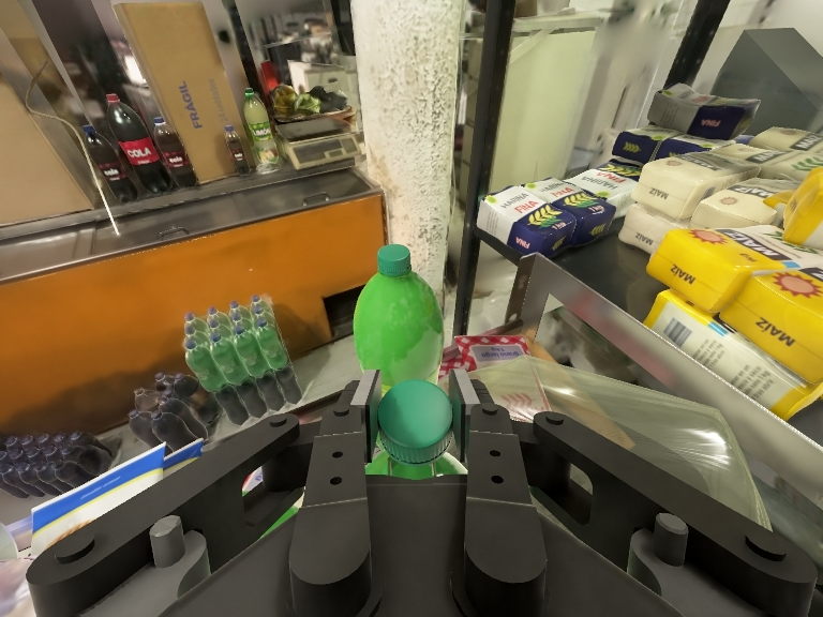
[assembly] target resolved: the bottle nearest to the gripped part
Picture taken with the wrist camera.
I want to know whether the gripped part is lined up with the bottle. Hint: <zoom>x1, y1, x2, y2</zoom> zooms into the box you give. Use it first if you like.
<zoom>350, 370, 490, 510</zoom>
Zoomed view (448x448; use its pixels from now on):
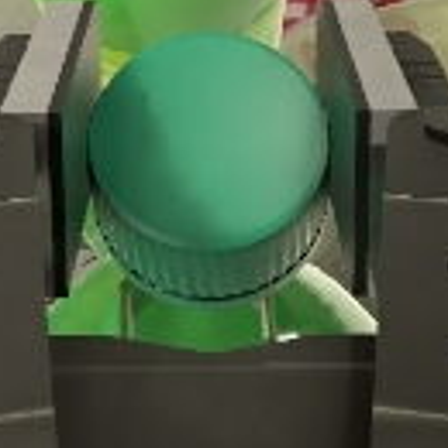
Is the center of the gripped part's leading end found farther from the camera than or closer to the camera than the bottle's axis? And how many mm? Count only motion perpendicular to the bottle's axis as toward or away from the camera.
0 mm
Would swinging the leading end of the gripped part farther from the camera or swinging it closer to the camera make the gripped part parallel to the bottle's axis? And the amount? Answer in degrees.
closer, 4°
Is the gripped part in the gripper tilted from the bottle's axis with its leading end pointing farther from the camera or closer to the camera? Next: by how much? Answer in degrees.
farther, 4°
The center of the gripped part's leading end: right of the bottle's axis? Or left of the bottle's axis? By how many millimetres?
right, 3 mm
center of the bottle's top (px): (196, 310)
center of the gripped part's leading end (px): (210, 190)
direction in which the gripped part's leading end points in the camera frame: [0.02, 0.71, 0.71]
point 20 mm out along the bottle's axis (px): (193, 248)
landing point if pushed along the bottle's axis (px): (214, 308)
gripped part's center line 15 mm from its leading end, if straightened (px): (208, 128)
